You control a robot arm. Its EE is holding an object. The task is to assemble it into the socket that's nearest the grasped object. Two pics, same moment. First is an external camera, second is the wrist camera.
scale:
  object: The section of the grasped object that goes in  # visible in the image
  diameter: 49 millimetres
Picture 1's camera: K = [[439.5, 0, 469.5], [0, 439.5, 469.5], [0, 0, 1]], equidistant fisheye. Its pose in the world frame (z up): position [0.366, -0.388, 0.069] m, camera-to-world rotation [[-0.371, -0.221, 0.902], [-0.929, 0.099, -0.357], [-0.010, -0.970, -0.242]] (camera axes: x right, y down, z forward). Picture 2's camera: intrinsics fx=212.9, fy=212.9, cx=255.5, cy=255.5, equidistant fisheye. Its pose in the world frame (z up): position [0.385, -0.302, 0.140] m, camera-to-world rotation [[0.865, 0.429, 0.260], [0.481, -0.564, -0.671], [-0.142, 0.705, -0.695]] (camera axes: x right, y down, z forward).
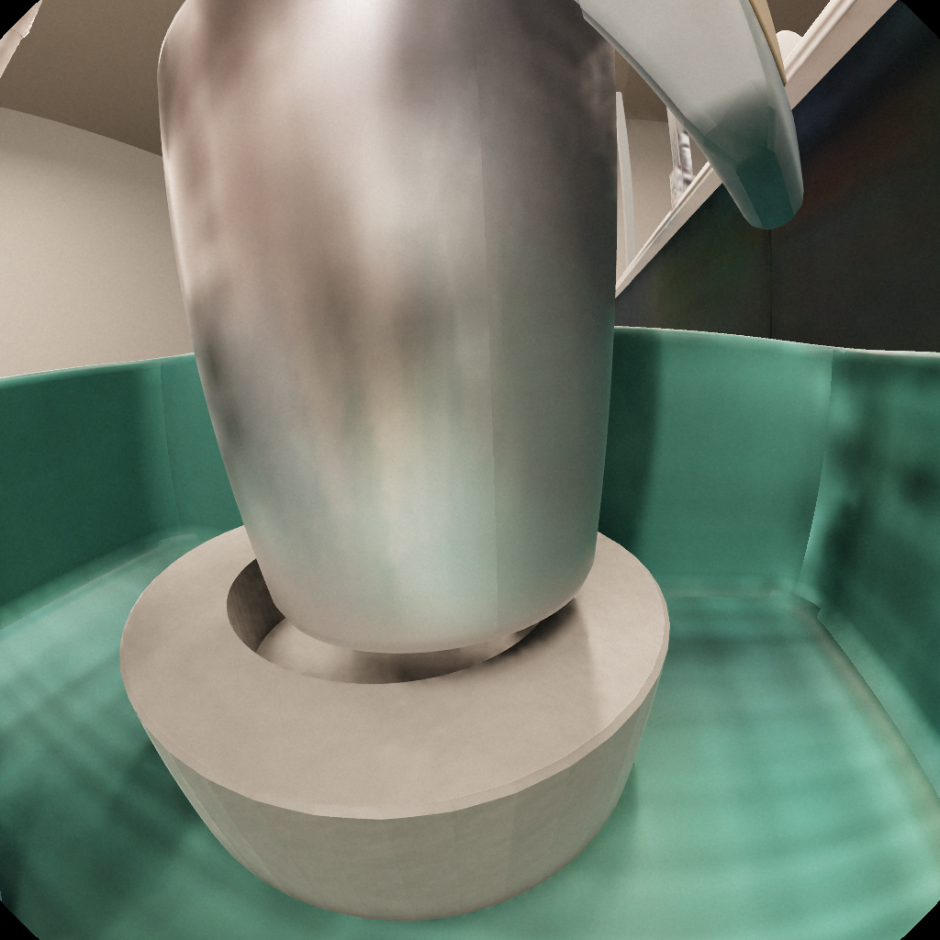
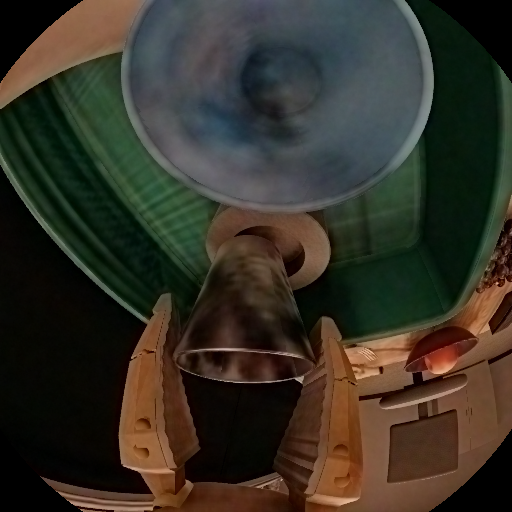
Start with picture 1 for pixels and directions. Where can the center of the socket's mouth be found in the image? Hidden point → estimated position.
(387, 575)
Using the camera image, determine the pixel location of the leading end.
(432, 577)
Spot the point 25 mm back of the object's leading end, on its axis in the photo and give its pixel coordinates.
(411, 400)
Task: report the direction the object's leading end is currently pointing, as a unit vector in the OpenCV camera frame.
[0.10, 0.98, 0.15]
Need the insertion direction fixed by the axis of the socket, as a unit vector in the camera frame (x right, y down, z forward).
[0.01, 0.97, 0.24]
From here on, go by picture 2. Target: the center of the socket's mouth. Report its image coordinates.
(266, 256)
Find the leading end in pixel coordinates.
(248, 257)
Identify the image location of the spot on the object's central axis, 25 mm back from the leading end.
(247, 287)
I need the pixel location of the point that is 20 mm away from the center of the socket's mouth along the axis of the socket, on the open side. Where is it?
(263, 278)
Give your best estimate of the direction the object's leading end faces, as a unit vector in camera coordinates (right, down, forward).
[0.01, -0.72, 0.69]
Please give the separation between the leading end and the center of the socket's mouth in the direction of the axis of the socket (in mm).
4.3
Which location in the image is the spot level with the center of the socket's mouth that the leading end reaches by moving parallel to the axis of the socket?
(249, 253)
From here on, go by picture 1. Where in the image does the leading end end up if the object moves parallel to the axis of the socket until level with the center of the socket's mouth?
(434, 603)
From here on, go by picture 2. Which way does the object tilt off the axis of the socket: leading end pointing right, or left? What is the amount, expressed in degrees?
7.5° left
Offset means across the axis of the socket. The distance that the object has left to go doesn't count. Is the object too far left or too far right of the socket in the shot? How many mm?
Left, 12.0 mm
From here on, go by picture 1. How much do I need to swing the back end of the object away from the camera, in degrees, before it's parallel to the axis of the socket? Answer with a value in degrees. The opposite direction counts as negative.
-6.1
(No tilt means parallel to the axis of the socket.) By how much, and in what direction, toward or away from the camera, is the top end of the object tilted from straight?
6.1° away from the camera
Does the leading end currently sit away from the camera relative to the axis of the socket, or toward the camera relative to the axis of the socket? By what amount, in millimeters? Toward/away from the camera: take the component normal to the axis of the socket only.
9.8 mm toward
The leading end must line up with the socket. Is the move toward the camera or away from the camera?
Away
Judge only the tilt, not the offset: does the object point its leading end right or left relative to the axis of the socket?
Right
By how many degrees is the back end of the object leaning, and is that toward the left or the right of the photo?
4.3°, toward the left.
